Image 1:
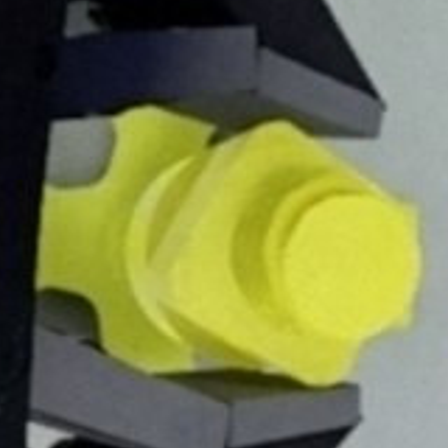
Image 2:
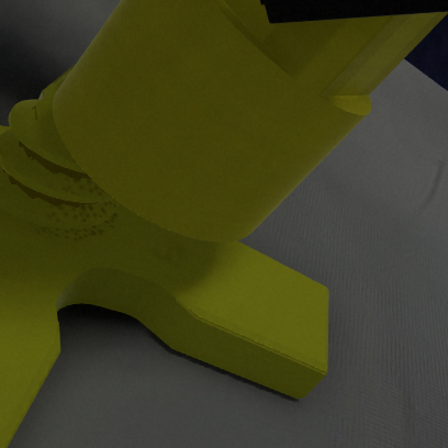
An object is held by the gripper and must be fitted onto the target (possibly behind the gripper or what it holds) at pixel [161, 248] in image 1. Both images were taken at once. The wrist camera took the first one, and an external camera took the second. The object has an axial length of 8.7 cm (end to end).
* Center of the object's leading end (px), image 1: (219, 252)
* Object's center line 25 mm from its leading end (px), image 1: (244, 253)
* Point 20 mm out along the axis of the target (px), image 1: (165, 248)
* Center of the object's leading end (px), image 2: (169, 159)
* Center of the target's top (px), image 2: (95, 132)
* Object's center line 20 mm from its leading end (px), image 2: (232, 84)
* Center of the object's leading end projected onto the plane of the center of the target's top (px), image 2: (163, 168)
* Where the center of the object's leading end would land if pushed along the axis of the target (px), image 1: (218, 252)
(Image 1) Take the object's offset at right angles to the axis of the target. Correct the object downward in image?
No
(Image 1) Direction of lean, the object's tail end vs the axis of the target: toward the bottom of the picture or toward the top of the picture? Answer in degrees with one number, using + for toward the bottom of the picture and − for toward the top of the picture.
0
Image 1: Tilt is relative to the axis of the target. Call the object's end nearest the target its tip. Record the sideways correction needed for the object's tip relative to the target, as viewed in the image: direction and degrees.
Right, 6°
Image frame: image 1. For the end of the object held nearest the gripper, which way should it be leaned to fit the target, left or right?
left
